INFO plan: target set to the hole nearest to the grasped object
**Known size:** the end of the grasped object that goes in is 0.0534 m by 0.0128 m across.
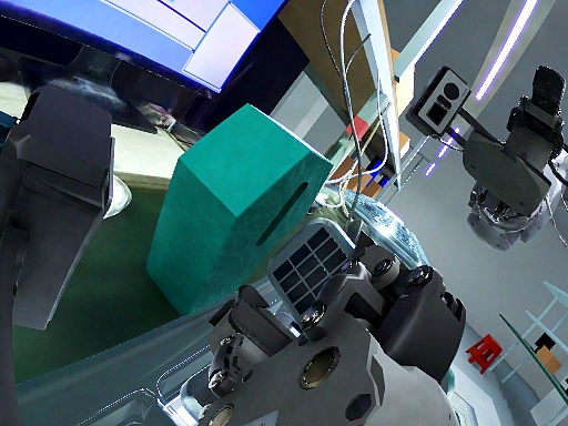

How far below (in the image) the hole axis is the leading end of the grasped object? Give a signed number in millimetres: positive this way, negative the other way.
5.8
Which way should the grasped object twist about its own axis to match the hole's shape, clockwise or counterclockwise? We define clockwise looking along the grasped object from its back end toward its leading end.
Counterclockwise
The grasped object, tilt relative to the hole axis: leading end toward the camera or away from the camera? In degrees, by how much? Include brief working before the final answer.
If it were straight, the grasped object would be seen about 78° from end-on
It's seen about 67° from end-on
Its back end leans 78 - 67 = 11° toward the camera, so its leading end points away from the camera
Final answer: Away, 11 deg
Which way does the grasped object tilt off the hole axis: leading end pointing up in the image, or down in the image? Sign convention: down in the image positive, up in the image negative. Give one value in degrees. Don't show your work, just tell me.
-10
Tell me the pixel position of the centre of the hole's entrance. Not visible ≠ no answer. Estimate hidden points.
(281, 215)
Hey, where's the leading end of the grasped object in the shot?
(293, 239)
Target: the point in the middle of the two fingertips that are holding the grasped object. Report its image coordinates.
(324, 282)
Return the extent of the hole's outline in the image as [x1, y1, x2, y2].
[252, 181, 310, 247]
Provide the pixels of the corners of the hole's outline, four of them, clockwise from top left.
(303, 181), (310, 183), (261, 245), (252, 247)
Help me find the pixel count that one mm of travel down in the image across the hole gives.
1.6
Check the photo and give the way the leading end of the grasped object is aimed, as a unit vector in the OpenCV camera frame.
[-0.52, -0.71, 0.48]
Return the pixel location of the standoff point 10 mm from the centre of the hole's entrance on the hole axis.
(292, 225)
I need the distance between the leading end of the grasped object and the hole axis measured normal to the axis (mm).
7.8 mm
